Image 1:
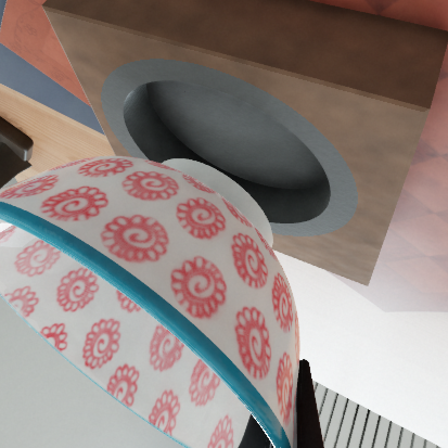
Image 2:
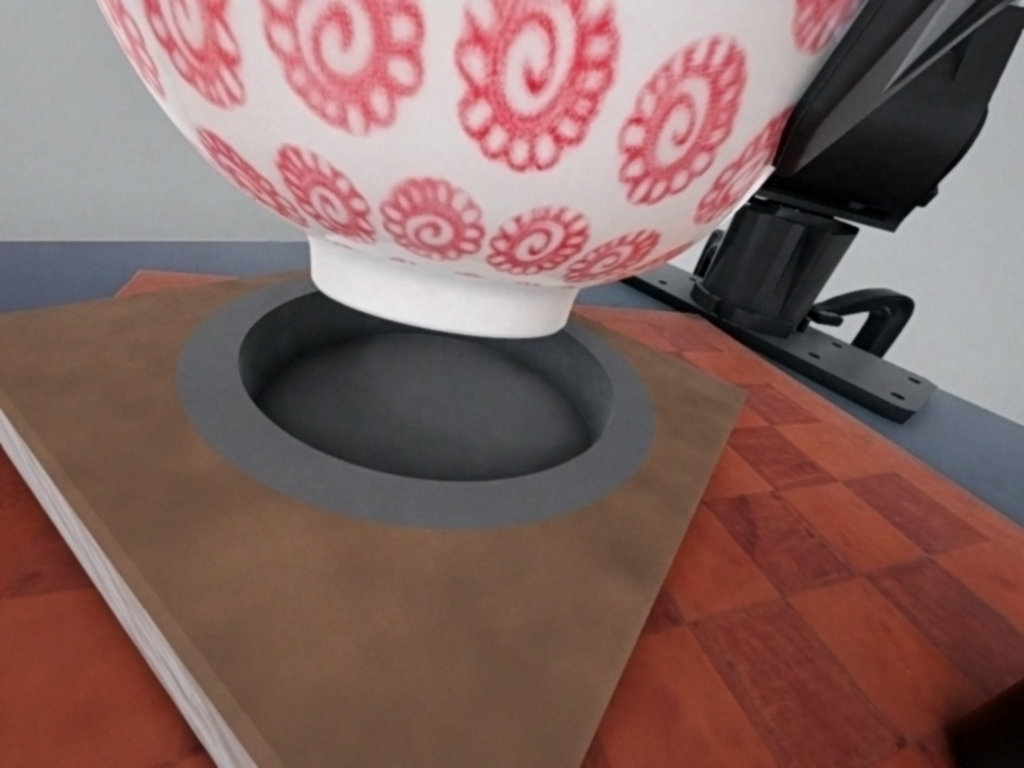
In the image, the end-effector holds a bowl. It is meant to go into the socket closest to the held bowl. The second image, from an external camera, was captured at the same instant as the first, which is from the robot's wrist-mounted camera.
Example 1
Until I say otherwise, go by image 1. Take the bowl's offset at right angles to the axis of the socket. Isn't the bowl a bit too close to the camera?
No

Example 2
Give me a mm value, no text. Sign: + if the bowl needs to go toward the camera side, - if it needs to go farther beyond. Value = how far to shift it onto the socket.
5.1

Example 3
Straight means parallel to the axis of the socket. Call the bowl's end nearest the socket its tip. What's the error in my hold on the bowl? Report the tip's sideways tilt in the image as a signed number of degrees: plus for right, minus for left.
9°

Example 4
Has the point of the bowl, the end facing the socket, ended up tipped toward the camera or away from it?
Away from it

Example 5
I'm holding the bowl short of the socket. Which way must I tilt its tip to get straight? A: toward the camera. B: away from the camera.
A
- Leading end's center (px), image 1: (213, 208)
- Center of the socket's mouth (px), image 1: (221, 160)
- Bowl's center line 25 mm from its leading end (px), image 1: (172, 262)
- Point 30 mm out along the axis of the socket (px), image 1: (184, 229)
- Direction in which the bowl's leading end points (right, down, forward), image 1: [0.50, -0.59, 0.63]
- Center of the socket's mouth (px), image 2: (444, 352)
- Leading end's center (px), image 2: (445, 299)
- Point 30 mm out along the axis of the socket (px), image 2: (463, 225)
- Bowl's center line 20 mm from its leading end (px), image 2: (461, 196)
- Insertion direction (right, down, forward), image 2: [-0.21, 0.83, 0.52]
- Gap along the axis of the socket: 16.4 mm
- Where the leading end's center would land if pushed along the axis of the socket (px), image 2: (435, 367)
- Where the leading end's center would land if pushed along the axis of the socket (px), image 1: (231, 172)
